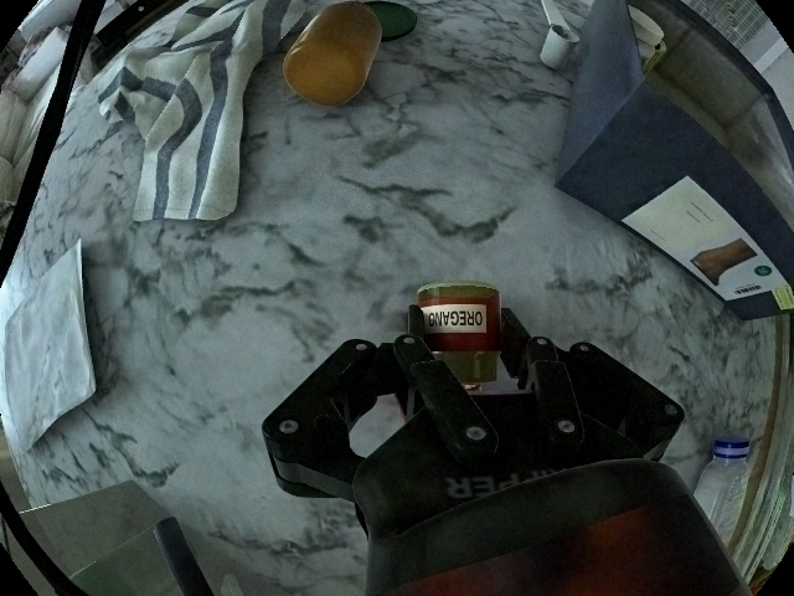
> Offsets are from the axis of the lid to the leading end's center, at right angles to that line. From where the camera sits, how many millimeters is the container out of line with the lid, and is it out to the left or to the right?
11 mm, to the right

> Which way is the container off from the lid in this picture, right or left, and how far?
Right, 11 mm

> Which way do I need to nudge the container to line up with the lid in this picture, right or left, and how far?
Left, 11 mm

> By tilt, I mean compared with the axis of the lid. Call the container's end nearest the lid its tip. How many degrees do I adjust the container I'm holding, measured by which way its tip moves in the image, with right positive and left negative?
6°

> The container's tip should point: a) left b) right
b

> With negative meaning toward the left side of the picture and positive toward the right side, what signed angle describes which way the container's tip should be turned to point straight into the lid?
+6°
